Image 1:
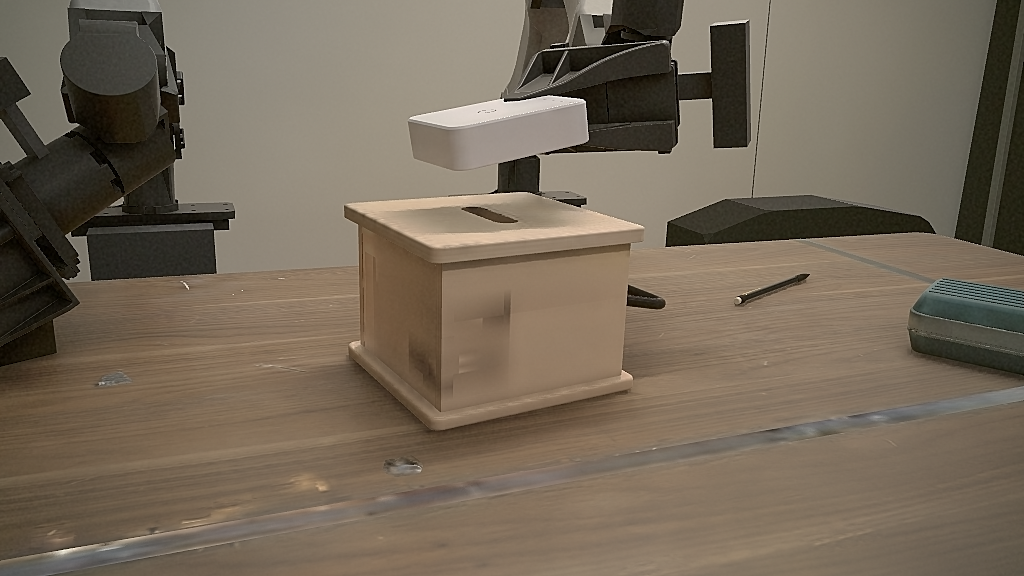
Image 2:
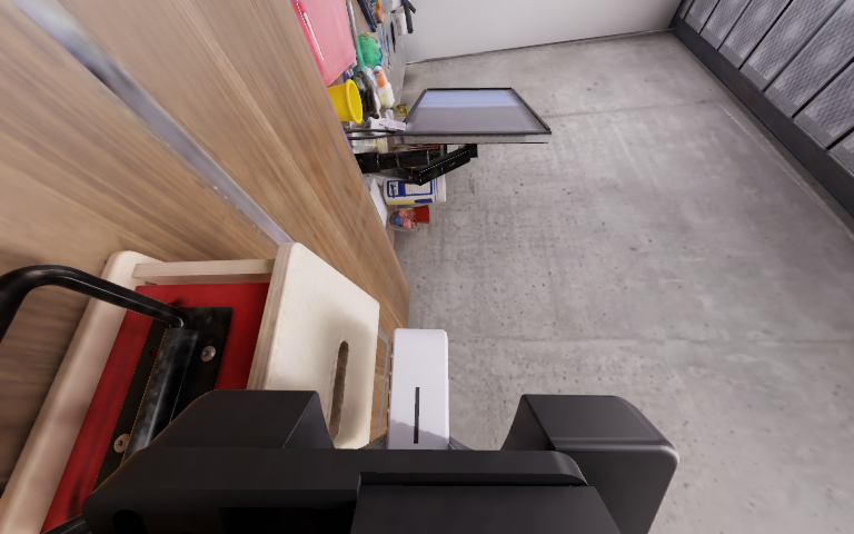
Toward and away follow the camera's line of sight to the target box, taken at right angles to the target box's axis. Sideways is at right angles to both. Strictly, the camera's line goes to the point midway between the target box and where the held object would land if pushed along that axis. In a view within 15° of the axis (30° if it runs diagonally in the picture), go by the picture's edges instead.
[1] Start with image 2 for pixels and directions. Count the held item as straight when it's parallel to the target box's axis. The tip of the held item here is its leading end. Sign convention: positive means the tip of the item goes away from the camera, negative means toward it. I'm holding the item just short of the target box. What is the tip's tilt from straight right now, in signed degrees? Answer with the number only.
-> -10
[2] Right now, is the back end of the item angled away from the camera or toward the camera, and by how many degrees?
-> Away from the camera, 10 degrees
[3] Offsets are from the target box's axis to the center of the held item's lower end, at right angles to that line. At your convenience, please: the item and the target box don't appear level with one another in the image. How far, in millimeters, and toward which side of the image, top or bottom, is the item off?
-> Toward the bottom, 7.6 mm
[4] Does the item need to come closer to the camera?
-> No.
